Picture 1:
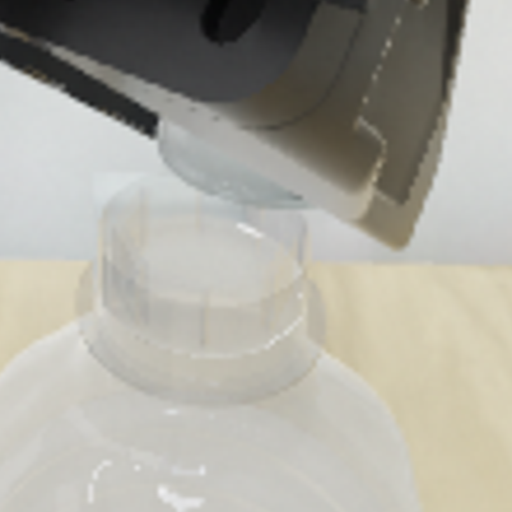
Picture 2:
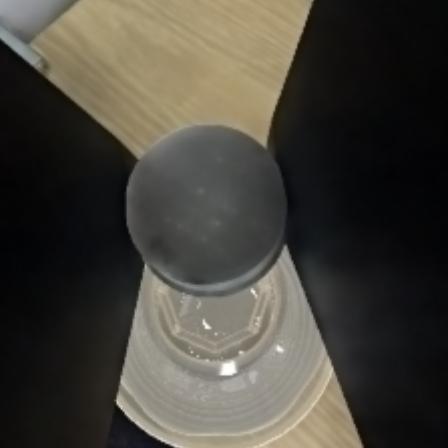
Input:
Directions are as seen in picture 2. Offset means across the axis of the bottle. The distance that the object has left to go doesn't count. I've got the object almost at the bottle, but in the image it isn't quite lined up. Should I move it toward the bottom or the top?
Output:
bottom
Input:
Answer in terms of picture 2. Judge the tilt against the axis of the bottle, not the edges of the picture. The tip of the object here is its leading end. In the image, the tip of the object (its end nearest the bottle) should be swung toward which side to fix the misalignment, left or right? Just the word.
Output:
left
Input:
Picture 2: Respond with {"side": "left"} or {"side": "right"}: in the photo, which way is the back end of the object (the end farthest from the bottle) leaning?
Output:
{"side": "left"}
